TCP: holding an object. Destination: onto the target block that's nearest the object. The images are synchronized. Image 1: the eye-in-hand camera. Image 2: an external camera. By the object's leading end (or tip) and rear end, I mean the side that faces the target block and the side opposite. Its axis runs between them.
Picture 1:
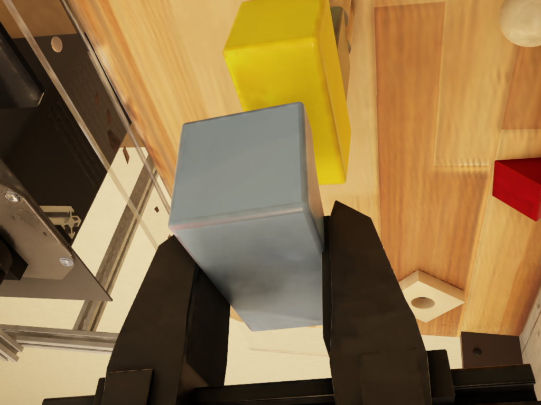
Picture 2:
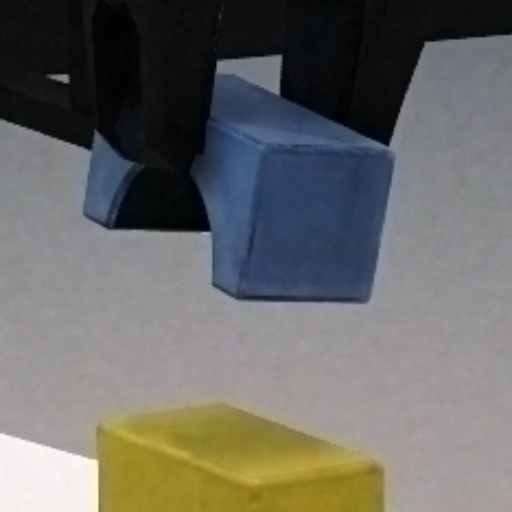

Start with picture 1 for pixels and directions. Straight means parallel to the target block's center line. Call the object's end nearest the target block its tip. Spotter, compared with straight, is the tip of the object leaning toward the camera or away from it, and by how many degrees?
Toward the camera, 3°
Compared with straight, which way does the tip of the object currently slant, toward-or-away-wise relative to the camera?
Toward the camera
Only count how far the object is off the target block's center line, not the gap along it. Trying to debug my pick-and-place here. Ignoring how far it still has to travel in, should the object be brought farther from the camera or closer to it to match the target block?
Farther
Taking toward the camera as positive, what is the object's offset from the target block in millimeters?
8 mm
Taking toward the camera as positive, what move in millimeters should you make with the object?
-8 mm
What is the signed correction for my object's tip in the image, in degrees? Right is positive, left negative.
10°
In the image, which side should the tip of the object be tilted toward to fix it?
Right
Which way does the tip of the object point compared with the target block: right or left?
Left
